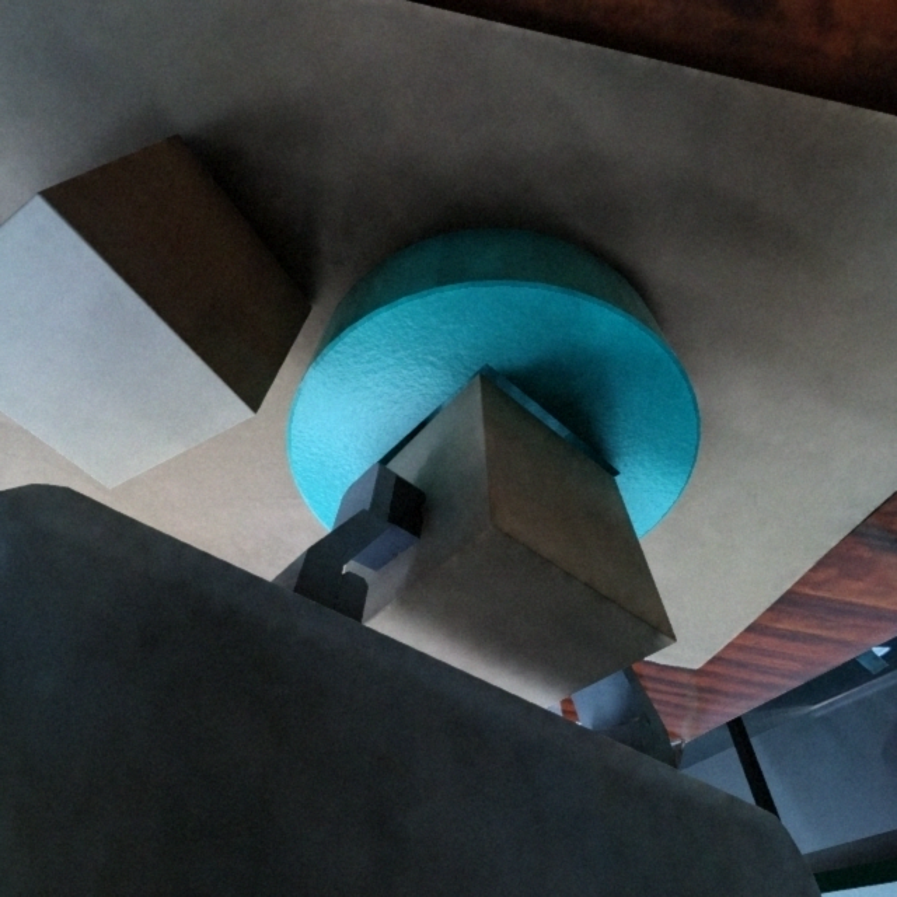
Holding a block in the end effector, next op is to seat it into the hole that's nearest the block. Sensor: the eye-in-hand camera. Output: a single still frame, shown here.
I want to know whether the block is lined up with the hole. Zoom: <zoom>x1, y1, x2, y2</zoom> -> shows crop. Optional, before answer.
<zoom>280, 290, 710, 720</zoom>
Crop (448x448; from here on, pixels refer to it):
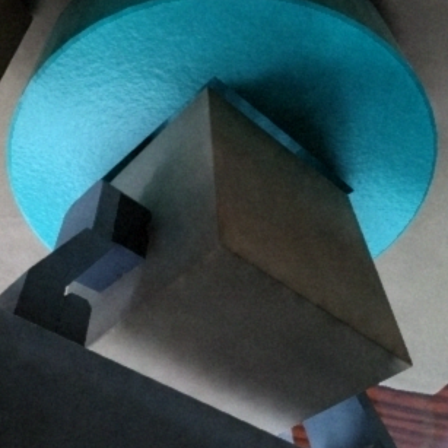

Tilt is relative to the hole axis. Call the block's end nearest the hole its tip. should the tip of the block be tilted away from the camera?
no

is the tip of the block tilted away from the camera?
yes

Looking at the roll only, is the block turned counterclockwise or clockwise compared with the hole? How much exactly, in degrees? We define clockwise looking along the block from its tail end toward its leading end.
counterclockwise, 1°

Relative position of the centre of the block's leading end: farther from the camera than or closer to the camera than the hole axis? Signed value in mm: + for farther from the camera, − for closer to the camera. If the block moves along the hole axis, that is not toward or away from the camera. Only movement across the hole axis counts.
+0.5

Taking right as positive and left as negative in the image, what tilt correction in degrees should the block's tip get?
2°

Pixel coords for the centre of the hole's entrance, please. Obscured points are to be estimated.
(217, 192)

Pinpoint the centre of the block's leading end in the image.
(215, 201)

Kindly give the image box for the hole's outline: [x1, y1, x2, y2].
[83, 75, 355, 275]

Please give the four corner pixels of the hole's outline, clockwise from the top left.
(83, 194), (214, 75), (355, 190), (219, 275)

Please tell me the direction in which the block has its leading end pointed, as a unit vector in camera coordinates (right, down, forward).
[0.00, -0.60, 0.80]

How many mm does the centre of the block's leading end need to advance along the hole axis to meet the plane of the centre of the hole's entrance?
3.7 mm

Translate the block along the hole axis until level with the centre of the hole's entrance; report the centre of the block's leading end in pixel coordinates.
(215, 193)
